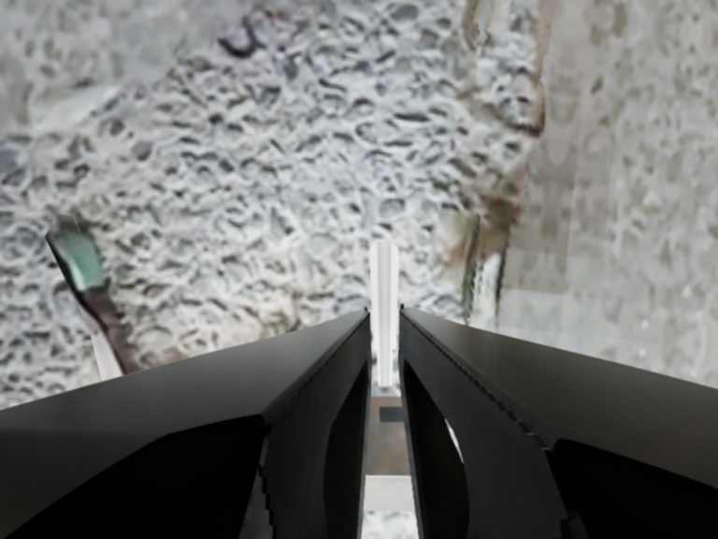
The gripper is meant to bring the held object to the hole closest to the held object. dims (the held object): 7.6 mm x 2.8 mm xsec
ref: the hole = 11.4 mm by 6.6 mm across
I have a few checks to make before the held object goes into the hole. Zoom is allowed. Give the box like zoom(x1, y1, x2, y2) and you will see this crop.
zoom(320, 320, 440, 440)
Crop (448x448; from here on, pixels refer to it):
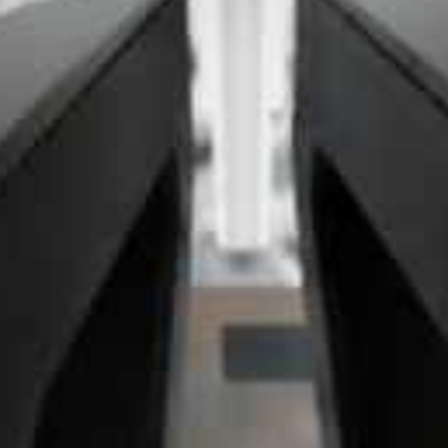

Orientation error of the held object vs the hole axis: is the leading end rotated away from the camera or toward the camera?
away

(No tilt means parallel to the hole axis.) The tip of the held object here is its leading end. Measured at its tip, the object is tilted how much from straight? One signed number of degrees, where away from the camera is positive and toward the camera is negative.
+3°

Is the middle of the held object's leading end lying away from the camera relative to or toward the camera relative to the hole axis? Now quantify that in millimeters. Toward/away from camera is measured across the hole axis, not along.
3 mm away

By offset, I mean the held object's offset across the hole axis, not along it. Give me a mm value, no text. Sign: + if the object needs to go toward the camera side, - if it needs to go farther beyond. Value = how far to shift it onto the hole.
3

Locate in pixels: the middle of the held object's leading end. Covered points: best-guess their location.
[242, 234]

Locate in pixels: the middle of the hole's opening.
[269, 352]

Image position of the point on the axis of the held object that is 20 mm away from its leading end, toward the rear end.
[241, 124]

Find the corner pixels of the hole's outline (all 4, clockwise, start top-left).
[220, 324], [315, 323], [321, 381], [222, 381]

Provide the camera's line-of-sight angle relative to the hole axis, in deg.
27

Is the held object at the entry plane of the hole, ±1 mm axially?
no

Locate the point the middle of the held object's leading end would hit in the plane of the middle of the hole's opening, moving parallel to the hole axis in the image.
[243, 325]

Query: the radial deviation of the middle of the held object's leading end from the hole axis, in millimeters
4
